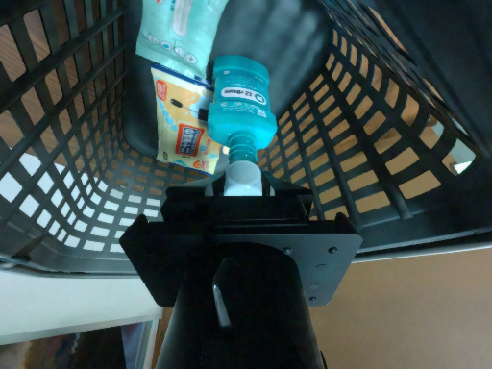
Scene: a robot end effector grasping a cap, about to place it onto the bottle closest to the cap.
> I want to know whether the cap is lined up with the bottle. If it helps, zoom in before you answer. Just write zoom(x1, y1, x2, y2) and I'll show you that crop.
zoom(200, 140, 300, 240)
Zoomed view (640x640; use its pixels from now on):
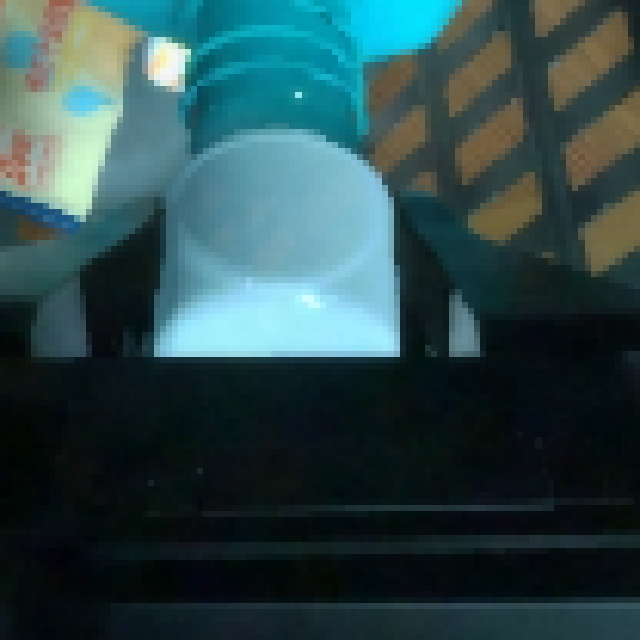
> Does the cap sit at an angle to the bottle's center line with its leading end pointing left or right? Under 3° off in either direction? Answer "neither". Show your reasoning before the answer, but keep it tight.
Leading end at (276, 203)
20 mm back along its center line: (276, 304)
If it were straight, that would be at (279, 320)
The difference has a component of 2.6 px left
At about 7.09 px/mm, that's 2.6 / 7.09 = 0.4 mm
Its tail end leans asin(0.4 / 20) = 1° that way, so its leading end points right
=> neither
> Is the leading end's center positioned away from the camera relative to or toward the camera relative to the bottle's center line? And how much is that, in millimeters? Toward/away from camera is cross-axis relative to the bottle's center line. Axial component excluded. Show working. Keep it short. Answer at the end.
Leading end at (276, 203), bottle at (274, 153)
Gap along the axis ≈ 7.6 mm
Pushed straight on, it lands at (275, 162)
Its miss has a component of 9.6 px away from the camera
Scale that way ≈ 3.84 px/mm
Offset = 9.6 / 3.84 = 2.5 mm
=> away, 2.5 mm
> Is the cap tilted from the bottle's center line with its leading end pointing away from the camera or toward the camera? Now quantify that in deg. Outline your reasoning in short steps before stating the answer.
Leading end at (276, 203)
20 mm back along its center line: (276, 304)
If it were straight, that would be at (279, 320)
The difference has a component of 13.5 px toward the camera
At about 3.34 px/mm, that's 13.5 / 3.34 = 4.0 mm
Its tail end leans asin(4.0 / 20) = 12° that way, so its leading end points away from the camera
=> away, 12°
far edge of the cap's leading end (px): (277, 269)
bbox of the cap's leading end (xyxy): [177, 127, 376, 269]
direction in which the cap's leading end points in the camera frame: [-0.01, -0.75, 0.66]
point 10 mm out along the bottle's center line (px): (275, 208)
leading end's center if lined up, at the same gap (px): (275, 194)
